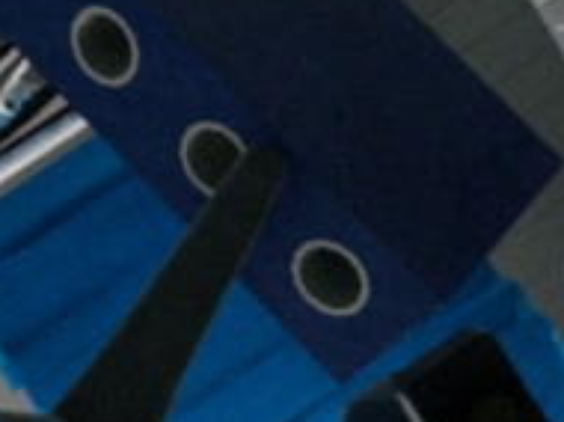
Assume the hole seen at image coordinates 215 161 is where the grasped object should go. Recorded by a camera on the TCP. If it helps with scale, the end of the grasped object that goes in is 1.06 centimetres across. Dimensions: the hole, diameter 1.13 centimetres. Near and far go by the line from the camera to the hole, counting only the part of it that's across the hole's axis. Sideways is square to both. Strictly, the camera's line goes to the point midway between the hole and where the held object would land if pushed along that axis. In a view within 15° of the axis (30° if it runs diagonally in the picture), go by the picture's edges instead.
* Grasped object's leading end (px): [264, 164]
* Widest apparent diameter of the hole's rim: 70 px
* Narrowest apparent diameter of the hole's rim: 52 px
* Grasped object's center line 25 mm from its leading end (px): [197, 274]
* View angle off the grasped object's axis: 45 degrees
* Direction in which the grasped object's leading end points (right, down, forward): [0.43, -0.66, 0.61]
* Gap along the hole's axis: 3.6 mm
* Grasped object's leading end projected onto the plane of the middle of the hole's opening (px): [275, 155]

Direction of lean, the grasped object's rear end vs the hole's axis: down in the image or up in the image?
Down

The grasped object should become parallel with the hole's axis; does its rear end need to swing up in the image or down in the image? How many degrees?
14 degrees up

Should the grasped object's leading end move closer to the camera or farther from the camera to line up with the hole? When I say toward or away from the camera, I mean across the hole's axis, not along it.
Farther

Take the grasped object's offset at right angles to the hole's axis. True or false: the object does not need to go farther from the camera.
False
